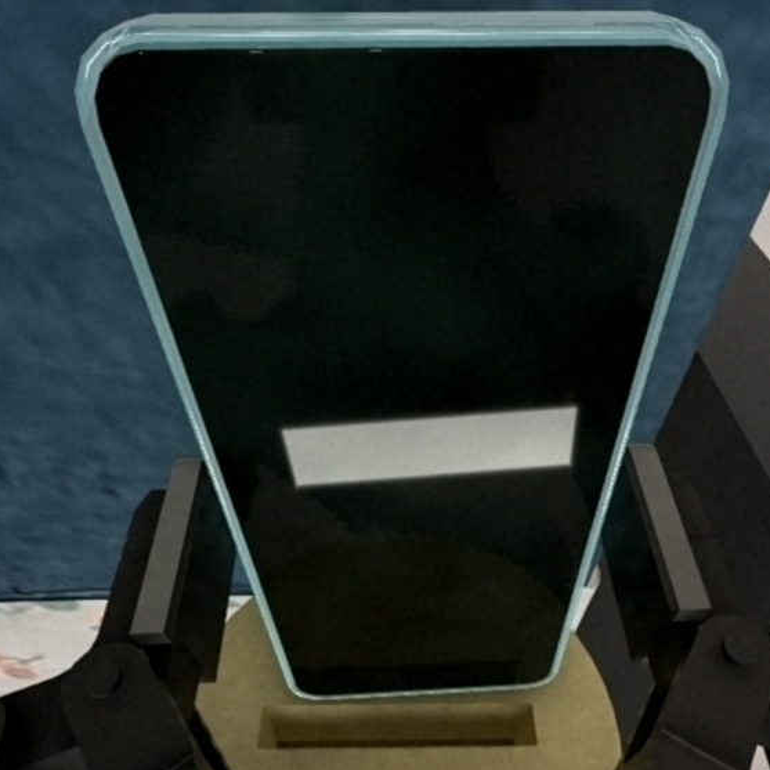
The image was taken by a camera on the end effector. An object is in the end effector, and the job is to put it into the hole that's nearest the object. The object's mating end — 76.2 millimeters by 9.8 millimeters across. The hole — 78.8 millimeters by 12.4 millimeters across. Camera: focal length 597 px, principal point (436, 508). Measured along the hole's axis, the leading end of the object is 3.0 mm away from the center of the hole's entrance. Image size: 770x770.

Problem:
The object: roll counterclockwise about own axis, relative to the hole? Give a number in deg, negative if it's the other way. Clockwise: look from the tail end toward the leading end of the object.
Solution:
+1
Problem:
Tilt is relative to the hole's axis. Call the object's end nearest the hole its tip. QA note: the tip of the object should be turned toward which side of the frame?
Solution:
Left
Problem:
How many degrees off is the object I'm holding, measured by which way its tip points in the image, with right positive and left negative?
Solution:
5°
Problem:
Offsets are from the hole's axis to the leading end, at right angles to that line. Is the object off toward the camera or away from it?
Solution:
away
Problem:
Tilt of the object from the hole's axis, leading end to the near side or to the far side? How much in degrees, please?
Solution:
4° to the near side
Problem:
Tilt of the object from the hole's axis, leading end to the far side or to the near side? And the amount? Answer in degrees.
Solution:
4° to the near side
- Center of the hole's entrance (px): (400, 725)
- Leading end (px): (424, 679)
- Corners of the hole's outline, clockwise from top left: (263, 704), (532, 703), (537, 745), (256, 749)
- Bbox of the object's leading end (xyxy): [308, 658, 539, 701]
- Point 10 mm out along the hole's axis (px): (401, 712)
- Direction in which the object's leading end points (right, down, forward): [0.00, 0.69, 0.72]
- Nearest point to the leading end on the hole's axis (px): (400, 721)
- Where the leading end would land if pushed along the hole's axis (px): (423, 683)
